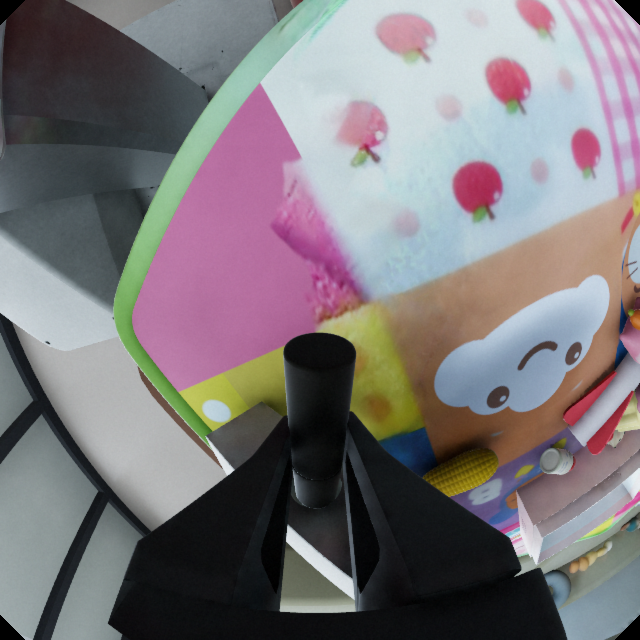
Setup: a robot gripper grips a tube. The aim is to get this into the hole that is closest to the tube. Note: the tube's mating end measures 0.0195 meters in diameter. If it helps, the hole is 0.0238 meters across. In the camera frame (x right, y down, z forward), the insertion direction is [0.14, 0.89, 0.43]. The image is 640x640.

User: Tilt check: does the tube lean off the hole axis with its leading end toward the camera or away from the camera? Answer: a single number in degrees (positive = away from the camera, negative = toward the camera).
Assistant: 2

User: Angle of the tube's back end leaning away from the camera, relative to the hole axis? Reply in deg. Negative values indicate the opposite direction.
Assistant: -2
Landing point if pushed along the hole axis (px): [317, 494]
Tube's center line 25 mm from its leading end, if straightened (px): [306, 459]
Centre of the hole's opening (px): [315, 485]

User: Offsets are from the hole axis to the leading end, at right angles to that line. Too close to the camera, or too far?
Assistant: Too close.
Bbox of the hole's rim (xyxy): [289, 465, 341, 507]

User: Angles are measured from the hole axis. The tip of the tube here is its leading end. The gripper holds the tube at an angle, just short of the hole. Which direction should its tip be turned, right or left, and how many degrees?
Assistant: Right, 9 degrees

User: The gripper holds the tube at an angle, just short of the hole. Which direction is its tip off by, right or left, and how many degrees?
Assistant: Left, 9 degrees
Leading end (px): [316, 492]
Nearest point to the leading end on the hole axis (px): [314, 483]
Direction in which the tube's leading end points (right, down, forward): [-0.02, 0.90, 0.43]
